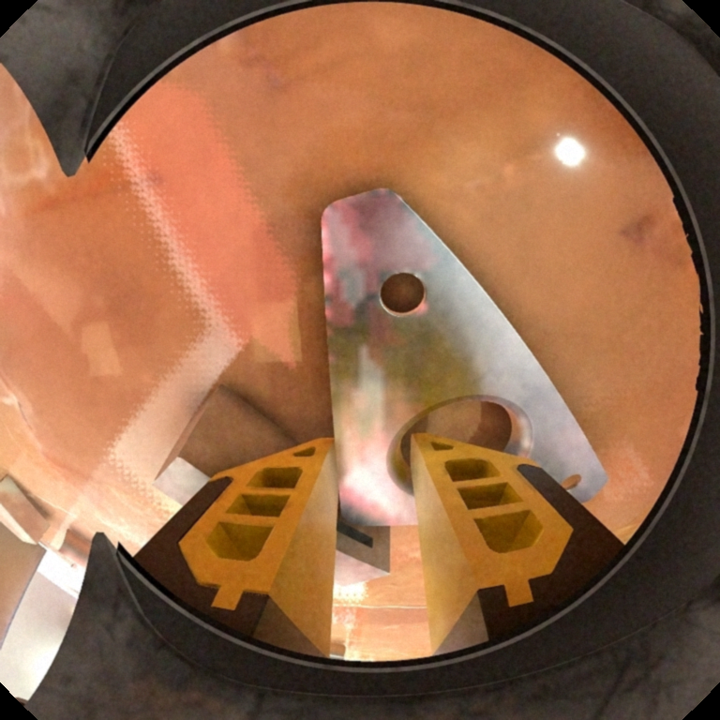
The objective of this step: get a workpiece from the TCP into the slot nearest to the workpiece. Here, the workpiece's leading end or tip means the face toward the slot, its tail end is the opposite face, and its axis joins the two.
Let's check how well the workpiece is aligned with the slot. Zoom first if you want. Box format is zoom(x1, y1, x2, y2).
zoom(240, 300, 630, 690)
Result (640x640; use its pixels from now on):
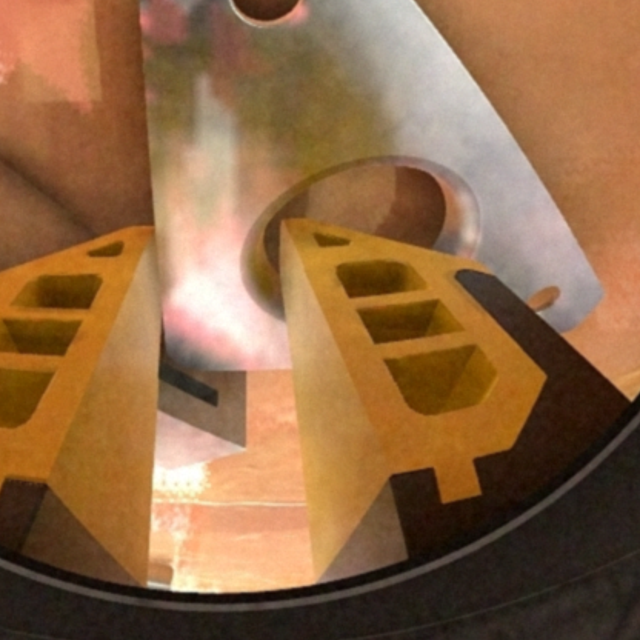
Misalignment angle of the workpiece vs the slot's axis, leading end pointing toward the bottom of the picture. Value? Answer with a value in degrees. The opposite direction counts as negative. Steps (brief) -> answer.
Leading end at (179, 361)
50 mm back along its center line: (374, 246)
If it were straight, that would be at (382, 262)
The difference has a component of 17.6 px toward the top of the picture
At about 5.57 px/mm, that's 17.6 / 5.57 = 3.2 mm
Its tail end leans asin(3.2 / 50) = 4° that way, so its leading end points toward the bottom of the picture
Final answer: +4
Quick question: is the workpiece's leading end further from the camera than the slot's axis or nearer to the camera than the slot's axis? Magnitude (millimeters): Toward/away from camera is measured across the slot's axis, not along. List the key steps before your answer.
Leading end at (179, 361), slot at (160, 370)
Gap along the axis ≈ 1.1 mm
Pushed straight in, it lands at (176, 362)
Its miss has a component of 17.0 px further from the camera
Scale that way ≈ 3.06 px/mm
Offset = 17.0 / 3.06 = 5.6 mm
Final answer: Further, 5.6 mm
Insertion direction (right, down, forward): [-0.72, 0.56, 0.40]
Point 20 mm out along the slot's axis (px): (233, 338)
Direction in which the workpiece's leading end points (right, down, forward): [-0.70, 0.61, 0.37]
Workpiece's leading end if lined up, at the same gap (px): (164, 368)
